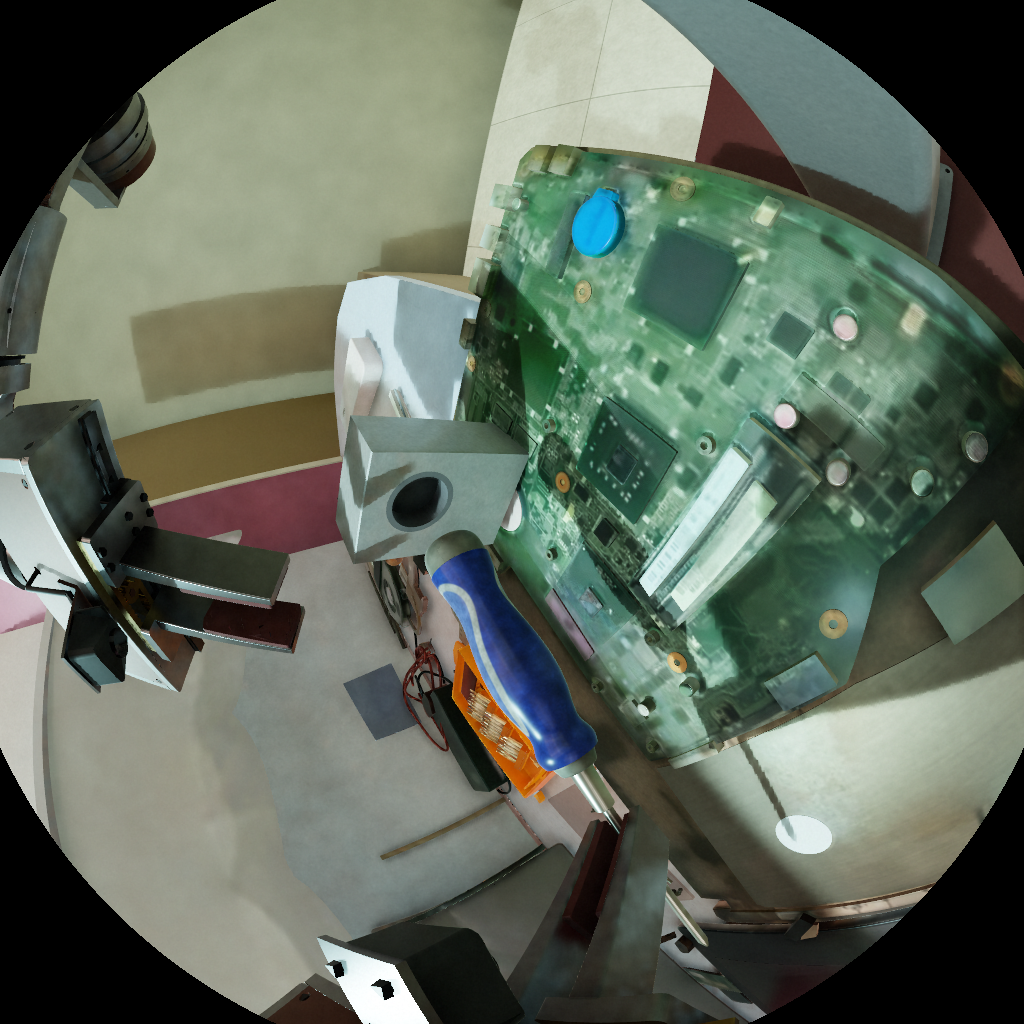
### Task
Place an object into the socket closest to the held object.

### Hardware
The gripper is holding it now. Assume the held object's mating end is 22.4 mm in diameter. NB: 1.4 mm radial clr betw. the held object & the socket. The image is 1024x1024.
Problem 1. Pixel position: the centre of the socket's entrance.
(420, 503)

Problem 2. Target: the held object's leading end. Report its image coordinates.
(445, 539)

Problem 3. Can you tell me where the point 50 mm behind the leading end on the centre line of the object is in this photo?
(512, 659)

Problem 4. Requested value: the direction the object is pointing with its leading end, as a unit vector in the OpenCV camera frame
[-0.50, -0.78, 0.39]

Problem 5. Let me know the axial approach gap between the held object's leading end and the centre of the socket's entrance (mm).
23.4 mm

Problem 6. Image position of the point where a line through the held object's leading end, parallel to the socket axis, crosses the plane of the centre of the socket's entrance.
(420, 503)

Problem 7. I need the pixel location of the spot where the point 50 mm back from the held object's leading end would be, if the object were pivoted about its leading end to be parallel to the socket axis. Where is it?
(521, 643)

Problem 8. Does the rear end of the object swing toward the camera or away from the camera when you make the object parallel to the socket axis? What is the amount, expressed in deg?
toward, 14°

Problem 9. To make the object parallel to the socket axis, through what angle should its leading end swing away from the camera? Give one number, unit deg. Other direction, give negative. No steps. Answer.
14

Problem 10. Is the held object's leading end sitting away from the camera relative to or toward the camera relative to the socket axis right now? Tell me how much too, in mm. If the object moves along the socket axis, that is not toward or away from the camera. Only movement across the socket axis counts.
away, 0.1 mm

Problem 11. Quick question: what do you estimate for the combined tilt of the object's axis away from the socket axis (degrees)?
16°
